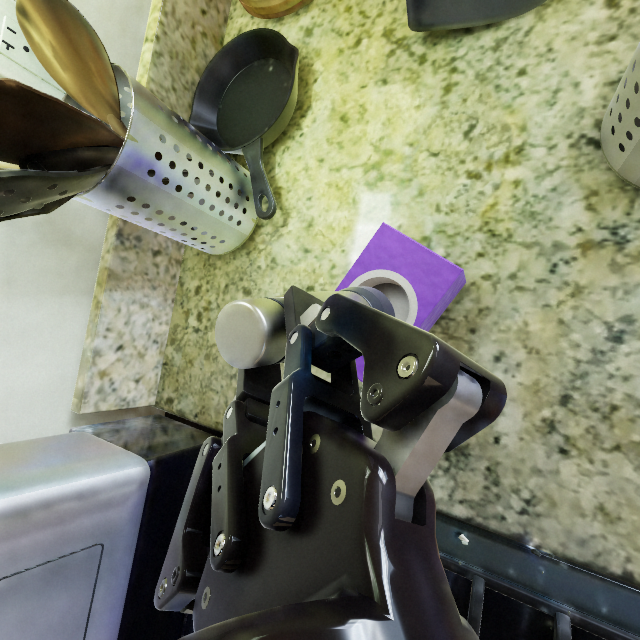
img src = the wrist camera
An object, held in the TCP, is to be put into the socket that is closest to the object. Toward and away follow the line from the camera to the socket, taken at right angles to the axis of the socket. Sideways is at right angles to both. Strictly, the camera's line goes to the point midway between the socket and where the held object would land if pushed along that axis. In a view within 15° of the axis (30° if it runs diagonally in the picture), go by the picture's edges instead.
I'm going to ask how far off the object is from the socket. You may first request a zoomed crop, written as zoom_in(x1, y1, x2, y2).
zoom_in(180, 170, 470, 460)
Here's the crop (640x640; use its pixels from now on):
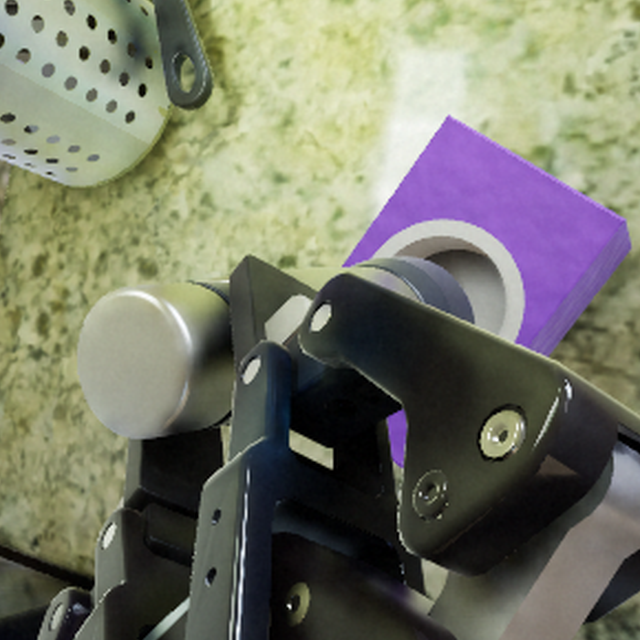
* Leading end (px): (406, 329)
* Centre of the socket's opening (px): (435, 304)
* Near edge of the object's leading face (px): (471, 359)
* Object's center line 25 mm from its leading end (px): (377, 333)
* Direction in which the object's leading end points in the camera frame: [0.50, -0.05, 0.86]

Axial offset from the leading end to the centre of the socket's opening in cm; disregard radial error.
Unclear at this size: probably 2.80 to 6.00 cm. A closer look would help.
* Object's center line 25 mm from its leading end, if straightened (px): (383, 321)
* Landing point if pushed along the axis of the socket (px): (433, 339)

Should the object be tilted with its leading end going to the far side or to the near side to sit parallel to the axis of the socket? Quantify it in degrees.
1 deg to the far side

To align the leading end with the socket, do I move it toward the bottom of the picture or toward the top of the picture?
Up

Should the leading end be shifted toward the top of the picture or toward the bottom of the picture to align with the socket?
Up

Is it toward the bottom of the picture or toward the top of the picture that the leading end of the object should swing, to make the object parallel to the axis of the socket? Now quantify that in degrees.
10 deg down

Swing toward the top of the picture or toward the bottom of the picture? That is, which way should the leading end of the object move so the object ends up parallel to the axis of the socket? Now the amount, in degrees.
10 deg down
